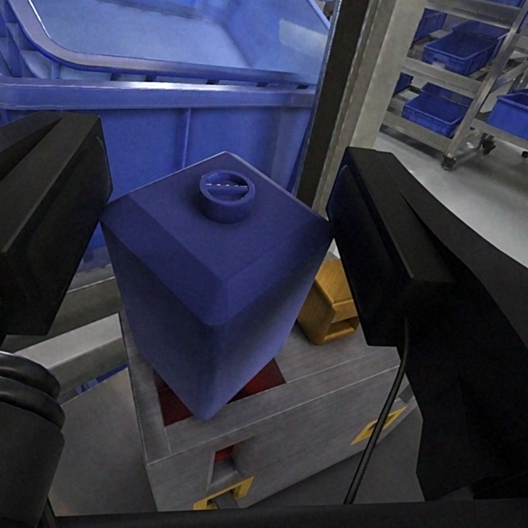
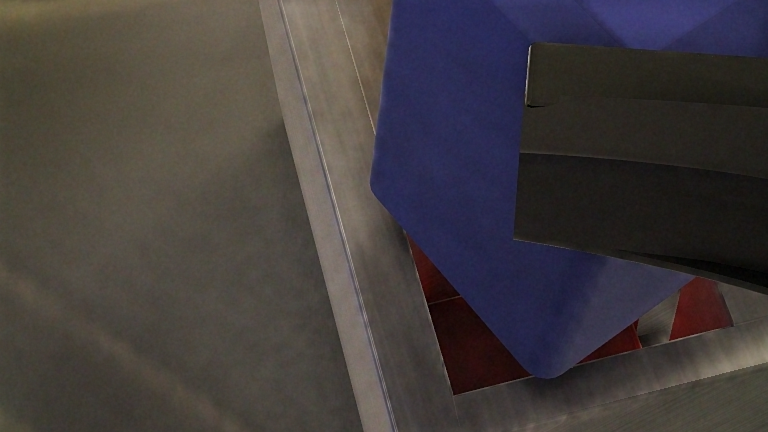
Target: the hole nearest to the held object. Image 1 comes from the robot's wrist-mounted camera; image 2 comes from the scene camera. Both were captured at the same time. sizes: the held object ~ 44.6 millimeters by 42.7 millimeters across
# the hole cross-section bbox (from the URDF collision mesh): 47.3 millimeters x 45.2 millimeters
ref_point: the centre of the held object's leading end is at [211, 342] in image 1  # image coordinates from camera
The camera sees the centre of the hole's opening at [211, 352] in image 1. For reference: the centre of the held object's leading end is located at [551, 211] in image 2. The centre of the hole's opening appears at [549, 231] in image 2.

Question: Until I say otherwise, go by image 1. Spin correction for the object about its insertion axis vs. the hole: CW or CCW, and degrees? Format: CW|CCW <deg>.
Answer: CW 24.1
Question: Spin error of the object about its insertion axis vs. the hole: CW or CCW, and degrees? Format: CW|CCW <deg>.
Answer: CCW 24.1
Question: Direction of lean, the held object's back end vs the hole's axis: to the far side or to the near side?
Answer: near side
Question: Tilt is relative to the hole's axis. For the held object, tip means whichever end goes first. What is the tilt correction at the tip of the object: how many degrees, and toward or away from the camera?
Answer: 7.3° toward the camera
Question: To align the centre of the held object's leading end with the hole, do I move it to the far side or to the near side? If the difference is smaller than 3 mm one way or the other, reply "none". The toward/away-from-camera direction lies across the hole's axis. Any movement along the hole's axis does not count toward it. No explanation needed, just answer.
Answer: none
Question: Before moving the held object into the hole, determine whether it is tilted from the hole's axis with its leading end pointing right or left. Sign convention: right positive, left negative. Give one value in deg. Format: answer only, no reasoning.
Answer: -0.7
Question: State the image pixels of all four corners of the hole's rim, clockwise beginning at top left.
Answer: [141, 323], [244, 299], [285, 383], [164, 426]
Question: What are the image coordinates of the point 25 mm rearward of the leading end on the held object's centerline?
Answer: [214, 310]
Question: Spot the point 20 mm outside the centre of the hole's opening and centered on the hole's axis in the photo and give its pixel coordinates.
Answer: [213, 323]
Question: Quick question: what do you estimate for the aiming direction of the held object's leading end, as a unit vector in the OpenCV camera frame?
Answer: [-0.16, 0.62, 0.76]
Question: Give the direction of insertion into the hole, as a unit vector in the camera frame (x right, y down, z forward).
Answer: [-0.15, 0.72, 0.68]
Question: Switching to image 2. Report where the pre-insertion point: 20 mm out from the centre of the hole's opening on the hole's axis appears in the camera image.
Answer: [553, 167]
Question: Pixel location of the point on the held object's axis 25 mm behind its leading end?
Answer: [579, 125]
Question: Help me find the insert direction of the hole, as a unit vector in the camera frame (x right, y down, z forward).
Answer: [0.06, 0.49, 0.87]
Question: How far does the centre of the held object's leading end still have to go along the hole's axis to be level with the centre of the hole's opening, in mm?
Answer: 7 mm
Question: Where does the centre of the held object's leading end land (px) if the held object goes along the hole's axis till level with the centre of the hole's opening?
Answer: [549, 233]
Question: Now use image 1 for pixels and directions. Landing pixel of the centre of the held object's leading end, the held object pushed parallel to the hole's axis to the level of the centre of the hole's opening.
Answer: [210, 352]
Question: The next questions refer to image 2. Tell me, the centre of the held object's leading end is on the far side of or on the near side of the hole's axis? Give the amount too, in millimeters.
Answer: 0 mm
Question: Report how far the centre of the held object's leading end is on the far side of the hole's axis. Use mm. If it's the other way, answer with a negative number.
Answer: 0
